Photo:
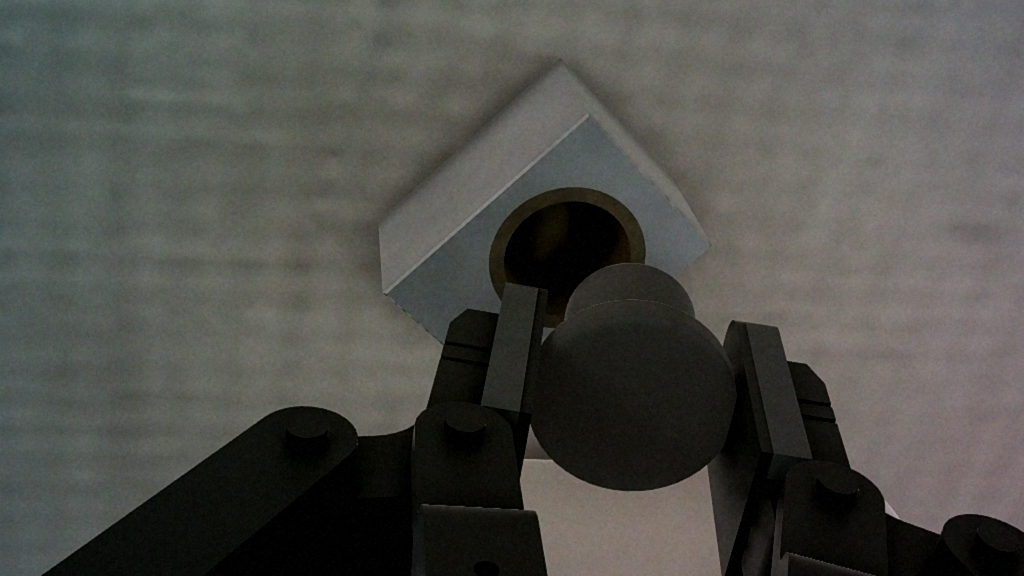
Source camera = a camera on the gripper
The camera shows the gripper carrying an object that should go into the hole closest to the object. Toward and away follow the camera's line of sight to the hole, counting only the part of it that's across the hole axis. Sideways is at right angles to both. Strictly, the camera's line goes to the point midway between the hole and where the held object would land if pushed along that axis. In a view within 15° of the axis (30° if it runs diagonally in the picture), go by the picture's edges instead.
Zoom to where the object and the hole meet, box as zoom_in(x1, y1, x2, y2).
zoom_in(380, 100, 770, 490)
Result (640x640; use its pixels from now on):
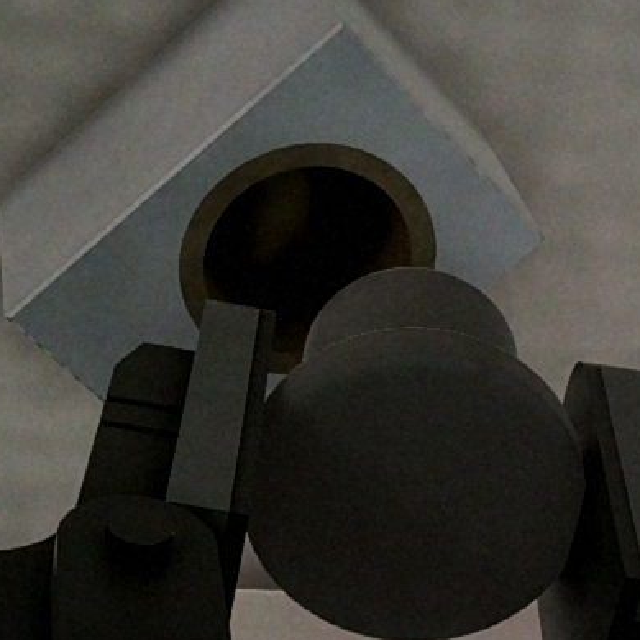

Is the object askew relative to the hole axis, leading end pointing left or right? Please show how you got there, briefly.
Leading end at (409, 357)
20 mm back along its center line: (411, 461)
If it were straight, that would be at (454, 465)
The difference has a component of 38.9 px left
At about 10.98 px/mm, that's 38.9 / 10.98 = 3.5 mm
Its back end leans asin(3.5 / 20) = 10° that way, so its leading end points right
So: Right

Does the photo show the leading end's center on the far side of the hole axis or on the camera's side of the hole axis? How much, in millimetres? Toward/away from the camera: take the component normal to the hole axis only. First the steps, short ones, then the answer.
Leading end at (409, 357), hole at (308, 262)
Gap along the axis ≈ 20.8 mm
Pushed straight in, it lands at (370, 262)
Its miss has a component of 22.7 px away from the camera
Scale that way ≈ 8.0 px/mm
Offset = 22.7 / 8.0 = 2.8 mm
So: 2.8 mm to the far side

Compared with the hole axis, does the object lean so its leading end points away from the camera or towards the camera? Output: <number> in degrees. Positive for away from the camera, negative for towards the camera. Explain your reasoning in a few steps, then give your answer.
Leading end at (409, 357)
20 mm back along its center line: (411, 461)
If it were straight, that would be at (454, 465)
The difference has a component of 16.7 px towards the camera
At about 8.97 px/mm, that's 16.7 / 8.97 = 1.9 mm
Its back end leans asin(1.9 / 20) = 5° that way, so its leading end points away from the camera
So: +5
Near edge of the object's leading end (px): (377, 266)
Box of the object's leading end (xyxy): [303, 261, 516, 448]
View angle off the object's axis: 28 degrees
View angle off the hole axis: 29 degrees
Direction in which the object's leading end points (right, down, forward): [0.08, -0.45, 0.89]
